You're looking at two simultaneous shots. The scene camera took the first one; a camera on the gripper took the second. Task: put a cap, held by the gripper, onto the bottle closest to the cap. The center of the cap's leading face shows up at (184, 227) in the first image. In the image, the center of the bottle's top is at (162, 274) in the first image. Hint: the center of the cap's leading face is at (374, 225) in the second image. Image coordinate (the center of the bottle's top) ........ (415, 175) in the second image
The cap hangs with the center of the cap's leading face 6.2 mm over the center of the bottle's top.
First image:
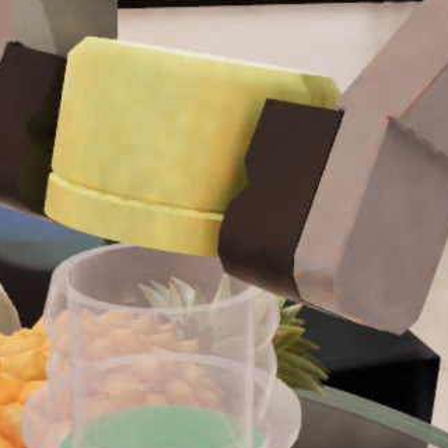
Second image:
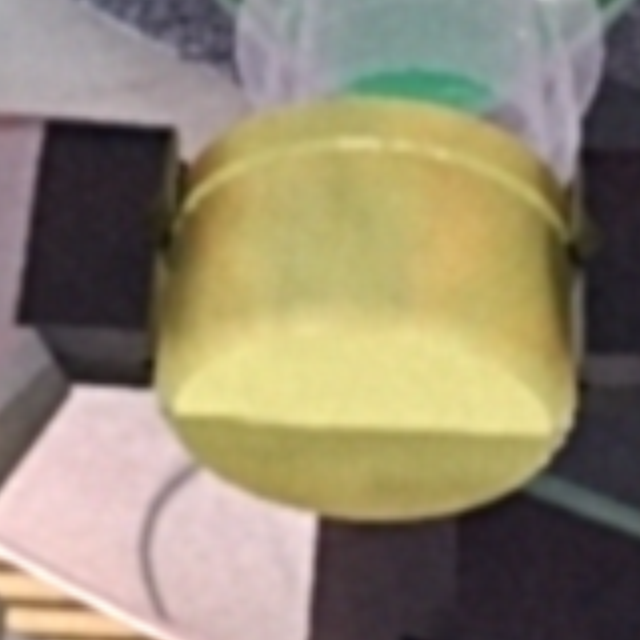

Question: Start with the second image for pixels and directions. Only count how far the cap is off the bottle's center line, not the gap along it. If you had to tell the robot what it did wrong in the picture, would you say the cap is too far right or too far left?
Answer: I'd say it's too far left.
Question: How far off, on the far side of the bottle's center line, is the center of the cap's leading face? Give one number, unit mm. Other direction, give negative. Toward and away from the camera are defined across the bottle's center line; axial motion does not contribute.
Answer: 0.3
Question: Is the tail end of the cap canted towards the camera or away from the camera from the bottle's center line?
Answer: Away
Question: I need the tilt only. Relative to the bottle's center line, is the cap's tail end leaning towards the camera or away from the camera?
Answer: Away
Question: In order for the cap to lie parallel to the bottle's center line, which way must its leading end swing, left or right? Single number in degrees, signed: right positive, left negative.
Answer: -0.3
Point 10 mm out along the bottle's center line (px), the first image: (162, 190)
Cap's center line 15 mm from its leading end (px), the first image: (204, 95)
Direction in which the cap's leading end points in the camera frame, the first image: [-0.16, 0.98, 0.13]
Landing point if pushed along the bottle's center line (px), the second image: (377, 176)
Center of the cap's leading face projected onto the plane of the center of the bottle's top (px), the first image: (184, 279)
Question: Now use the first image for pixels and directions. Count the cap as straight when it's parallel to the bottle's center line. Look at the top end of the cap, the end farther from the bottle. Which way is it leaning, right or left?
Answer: Right
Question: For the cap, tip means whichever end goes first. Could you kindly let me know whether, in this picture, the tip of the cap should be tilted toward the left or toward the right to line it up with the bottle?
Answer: The tip should be tilted toward the right.
